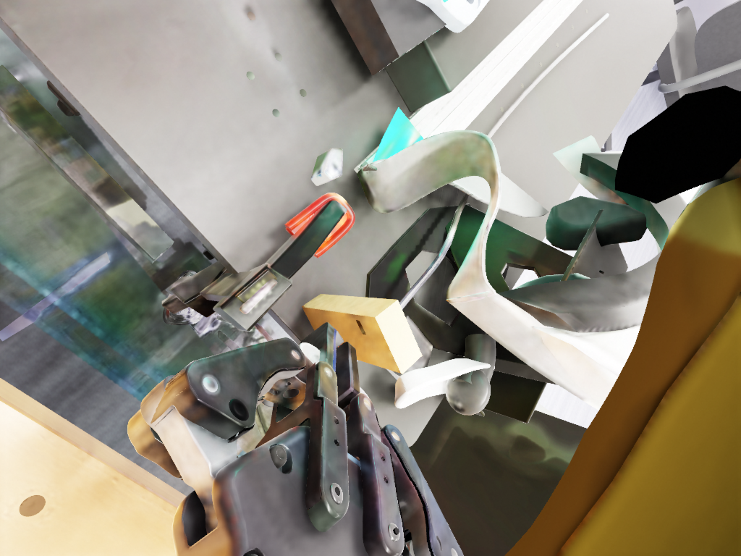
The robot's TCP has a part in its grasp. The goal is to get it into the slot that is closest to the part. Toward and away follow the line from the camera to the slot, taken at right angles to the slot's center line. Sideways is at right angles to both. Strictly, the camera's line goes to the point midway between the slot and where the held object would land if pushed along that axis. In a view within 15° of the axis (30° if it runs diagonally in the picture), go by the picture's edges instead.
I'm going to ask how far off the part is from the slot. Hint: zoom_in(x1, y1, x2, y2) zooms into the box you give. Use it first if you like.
zoom_in(310, 290, 410, 390)
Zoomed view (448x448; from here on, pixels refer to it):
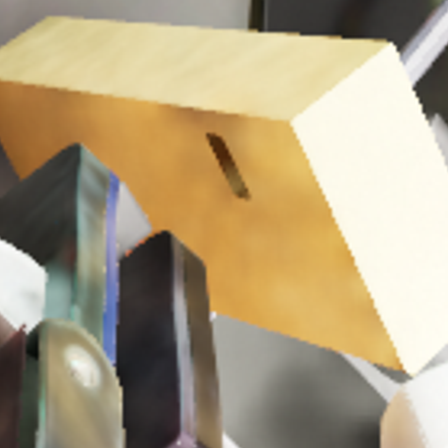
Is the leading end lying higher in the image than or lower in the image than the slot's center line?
higher
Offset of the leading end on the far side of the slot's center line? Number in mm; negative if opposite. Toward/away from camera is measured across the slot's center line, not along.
8.2
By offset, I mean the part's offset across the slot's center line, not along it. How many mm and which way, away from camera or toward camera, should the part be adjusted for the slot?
8.2 mm toward the camera.
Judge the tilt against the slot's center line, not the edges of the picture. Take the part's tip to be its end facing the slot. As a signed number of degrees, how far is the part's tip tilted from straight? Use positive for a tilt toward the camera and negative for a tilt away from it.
+8.3°
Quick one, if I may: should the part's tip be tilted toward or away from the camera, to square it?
Away
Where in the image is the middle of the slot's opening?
(228, 166)
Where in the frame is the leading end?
(137, 203)
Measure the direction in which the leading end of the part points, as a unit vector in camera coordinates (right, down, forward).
[0.73, -0.57, 0.38]
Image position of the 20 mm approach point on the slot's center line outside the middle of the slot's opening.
(105, 262)
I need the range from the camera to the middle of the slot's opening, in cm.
21.1 cm
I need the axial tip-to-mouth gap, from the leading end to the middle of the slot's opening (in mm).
9.1
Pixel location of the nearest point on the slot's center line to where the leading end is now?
(174, 209)
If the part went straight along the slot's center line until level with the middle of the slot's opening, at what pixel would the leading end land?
(190, 162)
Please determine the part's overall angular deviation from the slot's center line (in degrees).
8.6
